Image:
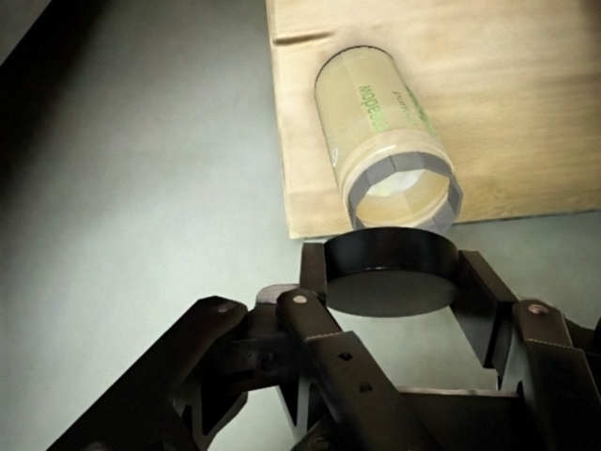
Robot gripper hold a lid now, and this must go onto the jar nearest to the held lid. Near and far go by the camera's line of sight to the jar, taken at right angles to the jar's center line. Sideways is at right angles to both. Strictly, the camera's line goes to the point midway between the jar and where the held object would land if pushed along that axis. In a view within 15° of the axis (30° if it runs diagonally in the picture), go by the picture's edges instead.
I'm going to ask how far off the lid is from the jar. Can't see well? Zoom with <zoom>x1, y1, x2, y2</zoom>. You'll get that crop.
<zoom>260, 30, 600, 370</zoom>
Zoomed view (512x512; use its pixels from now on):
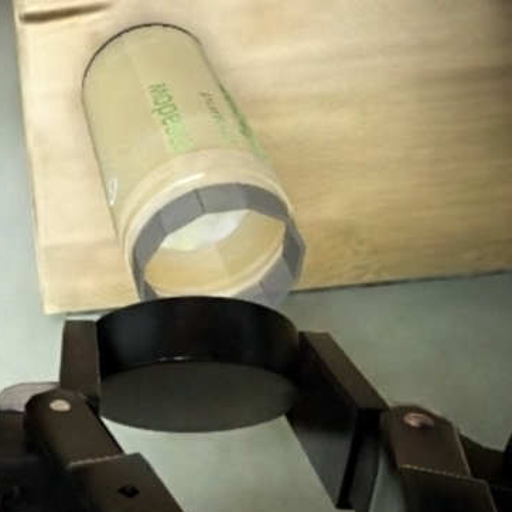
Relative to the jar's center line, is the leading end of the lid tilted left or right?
Right
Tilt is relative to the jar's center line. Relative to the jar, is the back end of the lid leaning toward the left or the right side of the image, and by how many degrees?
Toward the left side, 14 degrees
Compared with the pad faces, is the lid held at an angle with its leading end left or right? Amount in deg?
0 degrees
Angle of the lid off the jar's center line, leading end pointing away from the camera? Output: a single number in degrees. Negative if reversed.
-16
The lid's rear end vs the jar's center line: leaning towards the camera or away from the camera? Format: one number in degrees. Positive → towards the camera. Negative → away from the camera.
-16
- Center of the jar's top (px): (221, 273)
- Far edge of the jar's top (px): (238, 327)
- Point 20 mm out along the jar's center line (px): (243, 330)
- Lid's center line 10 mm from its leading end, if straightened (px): (198, 376)
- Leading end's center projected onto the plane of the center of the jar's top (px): (170, 283)
